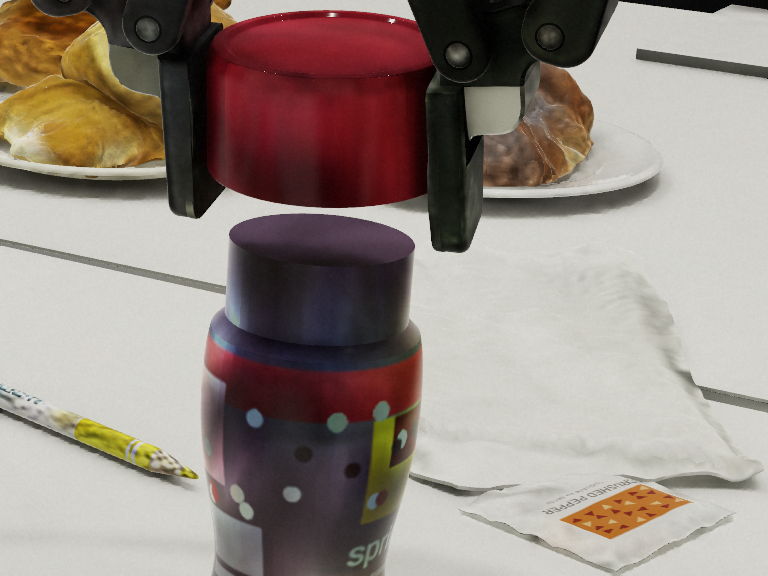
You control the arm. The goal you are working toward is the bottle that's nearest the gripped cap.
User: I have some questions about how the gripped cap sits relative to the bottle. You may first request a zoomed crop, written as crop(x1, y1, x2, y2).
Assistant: crop(100, 0, 510, 410)
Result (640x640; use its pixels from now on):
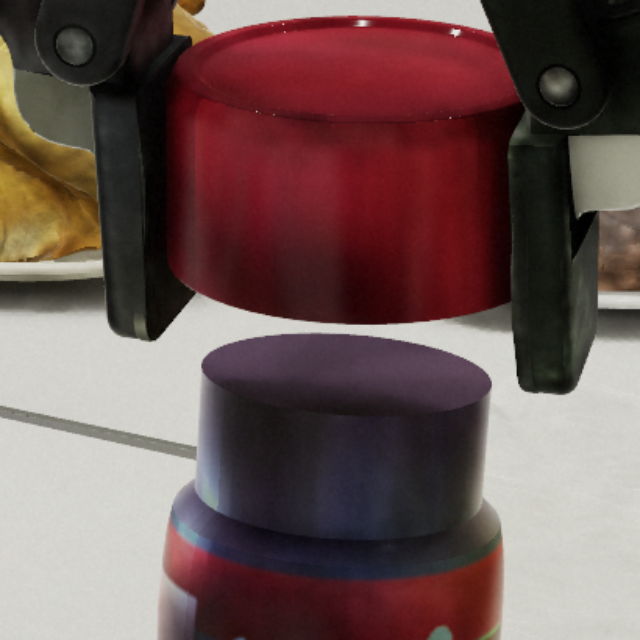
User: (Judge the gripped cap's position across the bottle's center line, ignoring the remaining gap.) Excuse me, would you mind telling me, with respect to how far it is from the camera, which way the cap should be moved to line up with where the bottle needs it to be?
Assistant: Farther from the camera
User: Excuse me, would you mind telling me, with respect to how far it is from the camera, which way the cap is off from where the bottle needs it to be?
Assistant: Too near the camera
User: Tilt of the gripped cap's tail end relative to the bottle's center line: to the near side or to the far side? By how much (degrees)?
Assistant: 6° to the near side
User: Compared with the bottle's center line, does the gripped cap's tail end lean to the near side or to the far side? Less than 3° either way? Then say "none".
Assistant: near side
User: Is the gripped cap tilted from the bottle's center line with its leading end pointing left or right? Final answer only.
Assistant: right
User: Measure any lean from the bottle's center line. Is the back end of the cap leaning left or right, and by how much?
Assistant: Left, 2°
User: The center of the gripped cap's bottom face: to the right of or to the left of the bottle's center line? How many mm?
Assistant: 1 mm right
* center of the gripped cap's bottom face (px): (359, 258)
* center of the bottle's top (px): (346, 371)
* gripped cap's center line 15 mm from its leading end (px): (361, 153)
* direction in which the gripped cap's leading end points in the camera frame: [-0.03, 0.92, 0.40]
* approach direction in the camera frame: [-0.06, 0.95, 0.30]
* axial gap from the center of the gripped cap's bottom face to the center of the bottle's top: 22 mm
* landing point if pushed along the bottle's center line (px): (350, 414)
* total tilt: 6°
